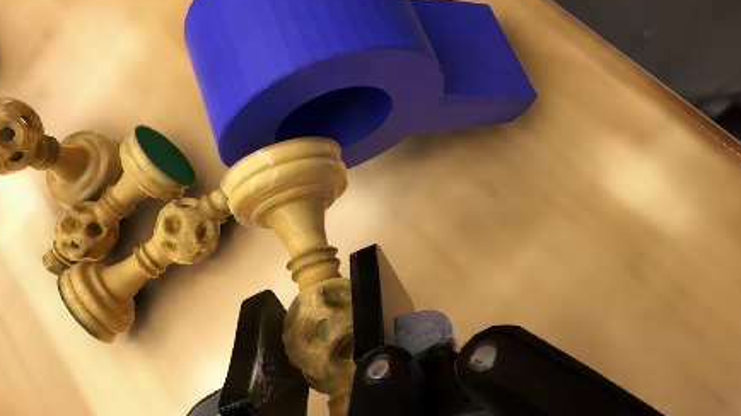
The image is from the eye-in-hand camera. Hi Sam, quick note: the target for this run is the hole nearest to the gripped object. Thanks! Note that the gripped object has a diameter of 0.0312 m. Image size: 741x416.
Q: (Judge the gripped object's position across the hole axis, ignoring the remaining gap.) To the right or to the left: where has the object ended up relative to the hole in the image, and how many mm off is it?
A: To the left, 16.6 mm

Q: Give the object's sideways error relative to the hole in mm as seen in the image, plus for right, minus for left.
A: -16.6 mm

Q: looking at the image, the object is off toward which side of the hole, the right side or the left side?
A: the left side

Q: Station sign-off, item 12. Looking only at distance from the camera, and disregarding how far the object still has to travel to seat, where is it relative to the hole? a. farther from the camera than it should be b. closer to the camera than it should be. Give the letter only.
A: b

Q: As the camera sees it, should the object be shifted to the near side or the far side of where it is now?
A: the far side

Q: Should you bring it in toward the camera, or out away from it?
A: Out away from it

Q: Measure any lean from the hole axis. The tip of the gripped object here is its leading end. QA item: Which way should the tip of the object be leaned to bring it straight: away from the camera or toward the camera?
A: The tip should be leaned 4° away from the camera.
